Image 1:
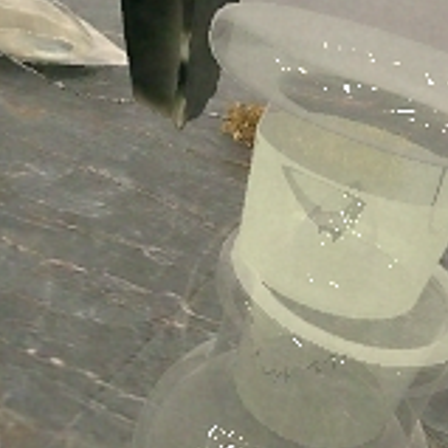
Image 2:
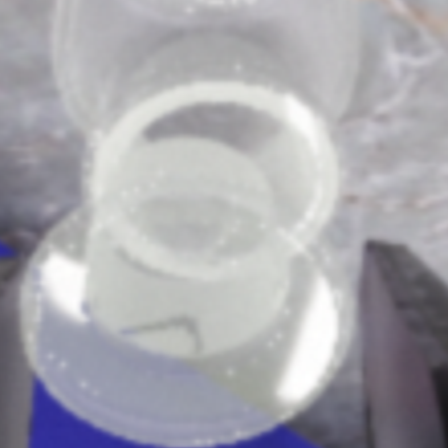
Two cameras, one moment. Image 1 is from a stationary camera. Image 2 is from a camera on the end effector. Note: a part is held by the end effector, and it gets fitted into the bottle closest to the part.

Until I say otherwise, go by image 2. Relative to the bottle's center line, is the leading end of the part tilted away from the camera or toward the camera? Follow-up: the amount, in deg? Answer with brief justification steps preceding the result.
Leading end at (185, 212)
20 mm back along its center line: (186, 310)
If it were straight, that would be at (189, 320)
The difference has a component of 9.3 px toward the camera
At about 6.36 px/mm, that's 9.3 / 6.36 = 1.5 mm
Its tail end leans asin(1.5 / 20) = 4° that way, so its leading end points away from the camera
Final answer: 4° away
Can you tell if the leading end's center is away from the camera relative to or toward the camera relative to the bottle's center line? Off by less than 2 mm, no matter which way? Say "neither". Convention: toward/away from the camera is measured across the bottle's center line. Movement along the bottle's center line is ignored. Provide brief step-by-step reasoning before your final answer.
Image 2: leading end at (185, 212), bottle at (215, 185)
Image 1: leading end at (329, 265), bottle at (356, 279)
Let g be the gap along the axis, d the offset away from image 2's camera, and s the offset to the right in image 2
s ≈ -4.0 mm
In image 2 it looks 3.2 mm out along the axis: 0.61 g + 0.79 d + 0.02 s = 3.2
In image 1 it looks 0.4 mm out along the axis: 0.87 g - 0.5 d + 0.06 s = 0.4
Solving: g = 2.2 mm, d = 2.5 mm
Final answer: Away
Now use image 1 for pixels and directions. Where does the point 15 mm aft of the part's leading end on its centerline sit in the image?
(370, 145)
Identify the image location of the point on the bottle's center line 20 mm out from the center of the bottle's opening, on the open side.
(418, 128)
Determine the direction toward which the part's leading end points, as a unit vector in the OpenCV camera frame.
[-0.27, 0.81, 0.52]
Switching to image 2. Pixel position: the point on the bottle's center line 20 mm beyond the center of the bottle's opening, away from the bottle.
(222, 290)
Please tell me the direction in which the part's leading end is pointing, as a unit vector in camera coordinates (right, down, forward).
[-0.03, -0.54, 0.84]
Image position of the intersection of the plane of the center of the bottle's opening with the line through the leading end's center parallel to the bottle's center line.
(185, 201)
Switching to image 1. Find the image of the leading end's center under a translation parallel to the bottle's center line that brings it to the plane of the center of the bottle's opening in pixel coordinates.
(323, 279)
